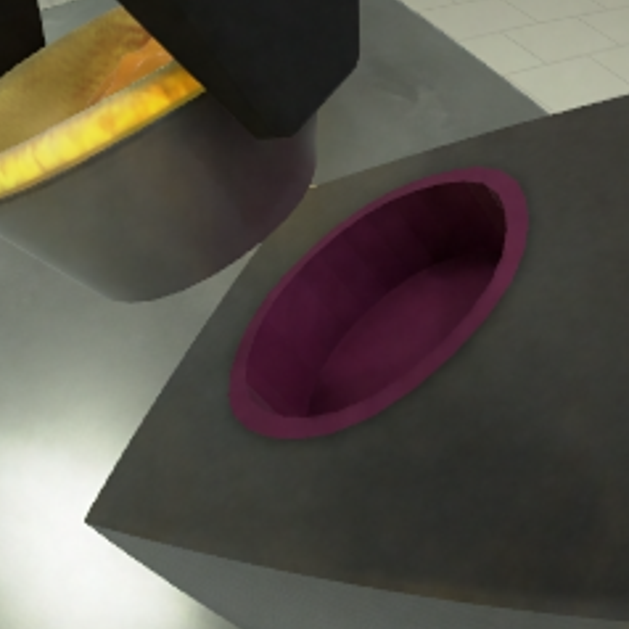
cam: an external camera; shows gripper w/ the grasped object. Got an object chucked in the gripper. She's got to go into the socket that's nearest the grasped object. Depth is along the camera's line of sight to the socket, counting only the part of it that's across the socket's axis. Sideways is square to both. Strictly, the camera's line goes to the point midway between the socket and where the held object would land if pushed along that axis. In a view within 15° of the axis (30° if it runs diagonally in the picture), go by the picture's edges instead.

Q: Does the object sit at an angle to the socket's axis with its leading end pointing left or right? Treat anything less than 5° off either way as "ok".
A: Left

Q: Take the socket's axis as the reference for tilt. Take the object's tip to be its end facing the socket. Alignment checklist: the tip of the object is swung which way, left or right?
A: left

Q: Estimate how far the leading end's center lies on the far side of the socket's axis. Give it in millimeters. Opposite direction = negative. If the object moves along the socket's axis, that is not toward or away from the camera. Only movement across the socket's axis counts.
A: -3.7

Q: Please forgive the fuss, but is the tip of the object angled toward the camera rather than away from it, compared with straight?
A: No

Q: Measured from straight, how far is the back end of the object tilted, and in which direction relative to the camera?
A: 8°, toward the camera

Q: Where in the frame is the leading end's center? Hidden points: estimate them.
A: (205, 219)

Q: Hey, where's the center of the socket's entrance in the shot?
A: (369, 287)

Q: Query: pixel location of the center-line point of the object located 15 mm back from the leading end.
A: (147, 115)

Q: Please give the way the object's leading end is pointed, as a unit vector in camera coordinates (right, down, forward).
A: [0.25, 0.71, 0.66]

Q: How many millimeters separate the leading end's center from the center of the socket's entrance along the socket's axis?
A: 24.0 mm

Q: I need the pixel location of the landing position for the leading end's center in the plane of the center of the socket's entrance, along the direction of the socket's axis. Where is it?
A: (320, 348)

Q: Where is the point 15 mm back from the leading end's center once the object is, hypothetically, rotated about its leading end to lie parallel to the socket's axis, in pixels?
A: (126, 126)
